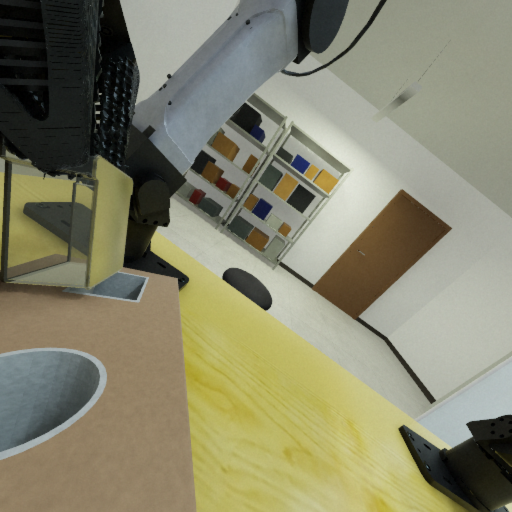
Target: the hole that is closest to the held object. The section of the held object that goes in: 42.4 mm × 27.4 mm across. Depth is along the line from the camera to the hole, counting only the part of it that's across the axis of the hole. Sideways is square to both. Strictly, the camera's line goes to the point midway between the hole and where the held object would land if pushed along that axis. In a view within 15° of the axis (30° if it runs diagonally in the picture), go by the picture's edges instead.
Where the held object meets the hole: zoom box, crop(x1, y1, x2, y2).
crop(0, 110, 260, 370)
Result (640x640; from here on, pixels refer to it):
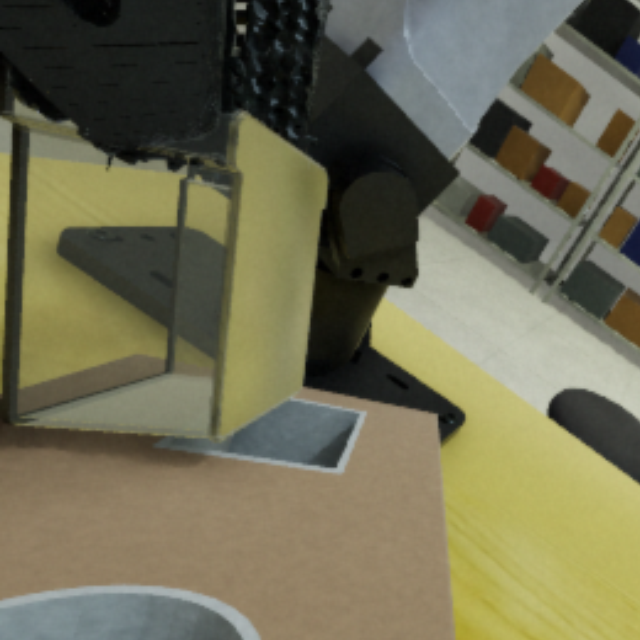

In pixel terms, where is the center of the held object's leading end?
(187, 408)

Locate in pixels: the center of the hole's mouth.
(285, 425)

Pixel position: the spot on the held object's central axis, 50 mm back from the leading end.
(208, 155)

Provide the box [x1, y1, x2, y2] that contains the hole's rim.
[166, 391, 360, 468]

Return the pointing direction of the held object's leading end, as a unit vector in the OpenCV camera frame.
[-0.18, 0.98, 0.11]

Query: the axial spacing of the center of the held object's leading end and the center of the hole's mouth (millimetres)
4.7 mm

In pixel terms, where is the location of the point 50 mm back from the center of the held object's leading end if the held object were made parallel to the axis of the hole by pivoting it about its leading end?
(253, 168)

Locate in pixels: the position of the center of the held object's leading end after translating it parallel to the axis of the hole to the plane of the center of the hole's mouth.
(181, 429)

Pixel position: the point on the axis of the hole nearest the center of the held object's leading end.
(290, 407)

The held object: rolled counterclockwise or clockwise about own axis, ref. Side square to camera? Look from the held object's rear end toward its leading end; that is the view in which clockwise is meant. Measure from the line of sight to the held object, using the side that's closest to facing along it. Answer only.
Clockwise

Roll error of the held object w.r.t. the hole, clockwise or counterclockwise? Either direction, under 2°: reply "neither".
Clockwise

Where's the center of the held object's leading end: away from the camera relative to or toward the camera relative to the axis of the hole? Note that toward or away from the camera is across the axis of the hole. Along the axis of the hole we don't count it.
Toward

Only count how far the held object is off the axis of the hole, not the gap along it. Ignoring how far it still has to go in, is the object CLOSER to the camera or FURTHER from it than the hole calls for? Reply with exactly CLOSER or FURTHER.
CLOSER

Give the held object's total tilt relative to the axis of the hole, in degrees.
8°
